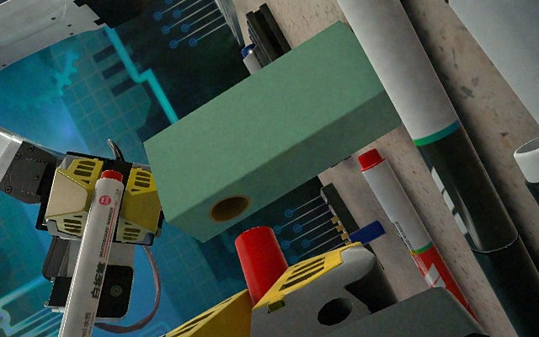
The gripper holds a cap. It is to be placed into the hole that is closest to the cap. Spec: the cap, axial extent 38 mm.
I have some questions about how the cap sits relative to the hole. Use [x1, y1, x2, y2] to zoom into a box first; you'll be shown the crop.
[150, 150, 330, 330]
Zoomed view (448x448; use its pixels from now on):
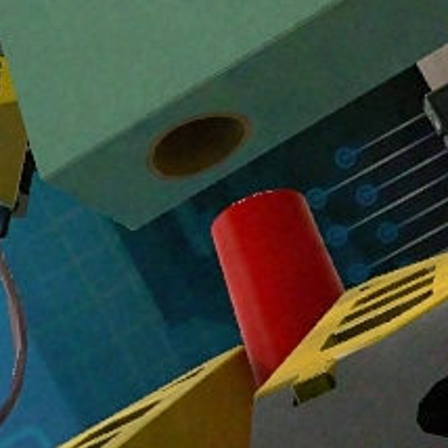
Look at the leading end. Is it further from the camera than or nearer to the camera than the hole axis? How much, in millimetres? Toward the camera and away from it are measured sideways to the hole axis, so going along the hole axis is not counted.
9.0 mm nearer
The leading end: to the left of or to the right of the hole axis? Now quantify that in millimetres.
4.5 mm right
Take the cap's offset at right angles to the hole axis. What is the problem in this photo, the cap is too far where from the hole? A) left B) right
B
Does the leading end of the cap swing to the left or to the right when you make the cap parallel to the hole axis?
Left
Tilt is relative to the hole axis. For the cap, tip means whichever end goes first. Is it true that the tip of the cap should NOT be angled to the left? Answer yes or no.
no
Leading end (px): (258, 216)
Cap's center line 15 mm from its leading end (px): (290, 304)
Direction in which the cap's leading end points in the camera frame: [-0.33, -0.75, 0.57]
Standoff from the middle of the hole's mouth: 21.3 mm
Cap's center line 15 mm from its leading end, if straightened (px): (297, 302)
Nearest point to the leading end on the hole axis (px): (242, 249)
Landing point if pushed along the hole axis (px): (211, 110)
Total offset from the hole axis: 10.1 mm
